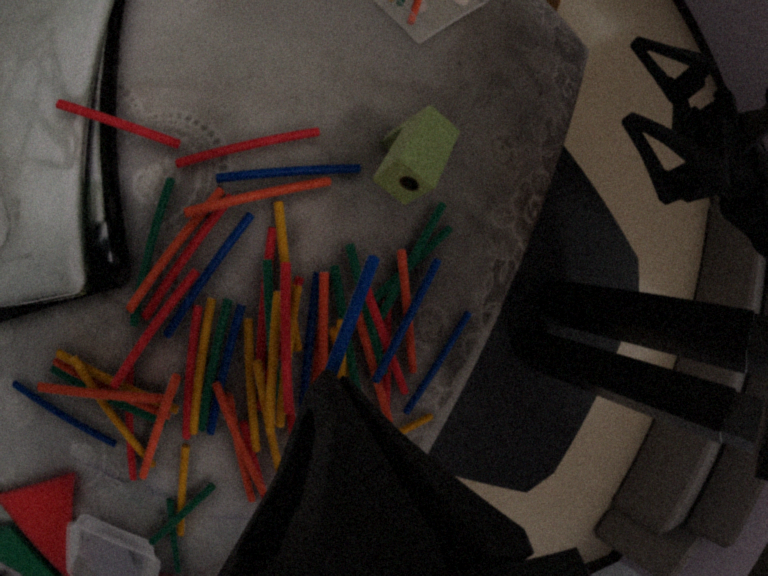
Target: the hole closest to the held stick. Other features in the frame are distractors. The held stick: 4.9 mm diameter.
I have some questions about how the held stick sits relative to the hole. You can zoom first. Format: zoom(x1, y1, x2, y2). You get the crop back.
zoom(280, 160, 470, 350)
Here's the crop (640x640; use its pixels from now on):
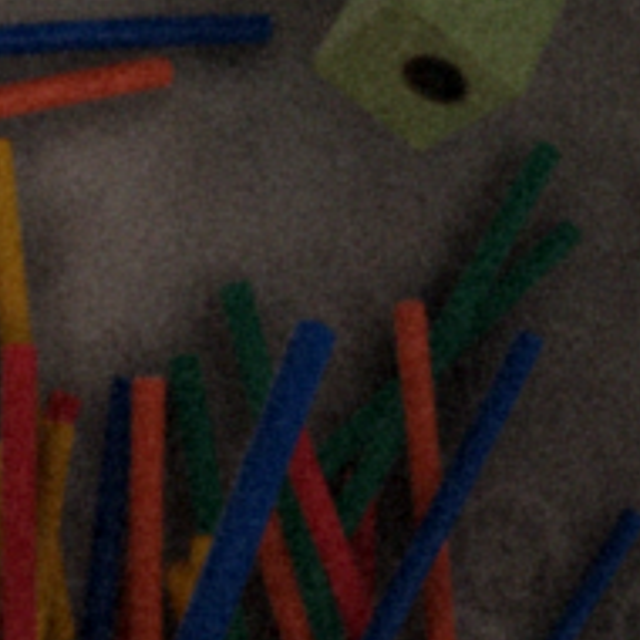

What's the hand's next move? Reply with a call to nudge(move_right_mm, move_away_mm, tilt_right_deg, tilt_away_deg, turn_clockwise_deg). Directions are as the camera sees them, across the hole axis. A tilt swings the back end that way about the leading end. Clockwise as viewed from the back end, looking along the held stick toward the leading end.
nudge(-0.3, -9.5, -5, -2, 0)
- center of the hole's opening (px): (435, 80)
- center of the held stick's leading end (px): (316, 327)
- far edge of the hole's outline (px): (427, 97)
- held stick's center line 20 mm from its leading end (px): (255, 489)
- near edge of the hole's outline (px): (444, 62)
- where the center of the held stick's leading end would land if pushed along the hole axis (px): (417, 123)
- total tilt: 5°
